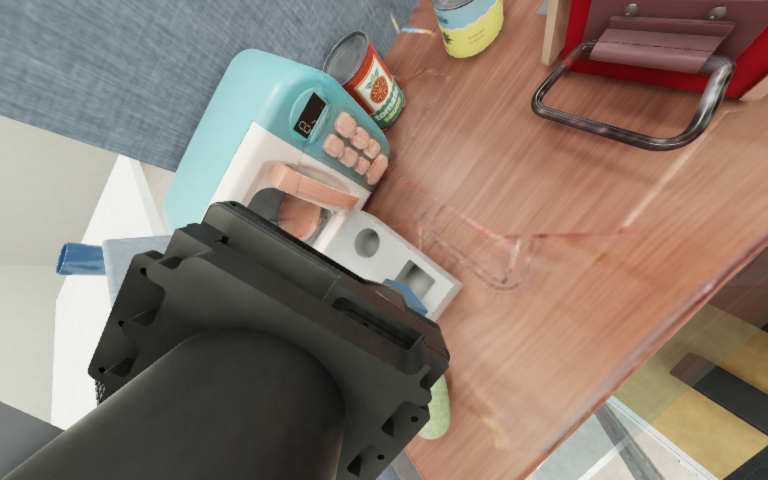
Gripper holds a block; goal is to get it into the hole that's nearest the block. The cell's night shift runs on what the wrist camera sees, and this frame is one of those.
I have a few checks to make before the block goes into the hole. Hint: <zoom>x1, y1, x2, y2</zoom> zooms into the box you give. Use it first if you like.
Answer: <zoom>330, 250, 490, 410</zoom>
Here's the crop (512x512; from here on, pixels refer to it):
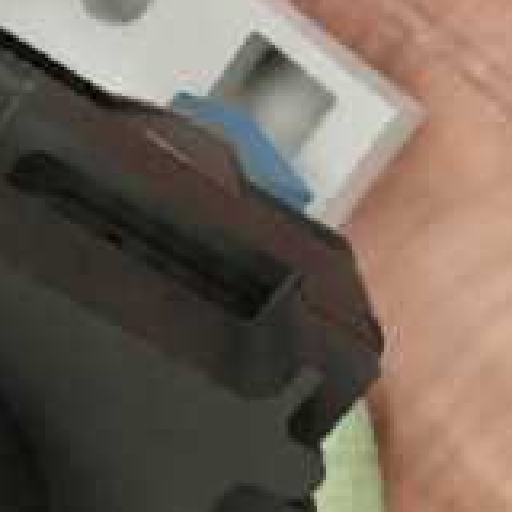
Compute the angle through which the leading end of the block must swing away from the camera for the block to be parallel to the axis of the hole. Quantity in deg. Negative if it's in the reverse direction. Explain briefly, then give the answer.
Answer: If it were straight, the block would be seen about 25° from end-on
It's seen about 34° from end-on
Its rear end leans 34 - 25 = 9° away from the camera, so its leading end points toward the camera
=> 9
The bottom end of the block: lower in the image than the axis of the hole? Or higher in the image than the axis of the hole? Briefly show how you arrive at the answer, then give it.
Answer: Leading end at (243, 192), hole at (262, 106)
Gap along the axis ≈ 13.0 mm
Pushed straight in, it lands at (262, 188)
Its miss has a component of 81.6 px down in the image
Scale that way ≈ 3.67 px/mm
Offset = 81.6 / 3.67 = 22.2 mm
=> Lower
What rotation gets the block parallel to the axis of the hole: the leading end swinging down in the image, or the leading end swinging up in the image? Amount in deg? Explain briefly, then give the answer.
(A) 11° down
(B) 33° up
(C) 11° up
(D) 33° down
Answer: Leading end at (243, 192)
10 mm back along its center line: (221, 189)
If it were straight, that would be at (227, 196)
The difference has a component of 7.8 px up in the image
At about 4.14 px/mm, that's 7.8 / 4.14 = 1.9 mm
Its rear end leans asin(1.9 / 10) = 11° that way, so its leading end points down in the image
=> C
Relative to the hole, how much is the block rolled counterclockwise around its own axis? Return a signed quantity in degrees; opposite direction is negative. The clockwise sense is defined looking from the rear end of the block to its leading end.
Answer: -5
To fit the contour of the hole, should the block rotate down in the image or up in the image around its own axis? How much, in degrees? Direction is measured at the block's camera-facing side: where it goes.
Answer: Up, 5°
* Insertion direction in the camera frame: [0.49, 0.17, 0.86]
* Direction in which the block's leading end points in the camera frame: [0.62, 0.31, 0.72]
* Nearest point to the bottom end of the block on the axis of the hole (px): (244, 105)
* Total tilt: 14°
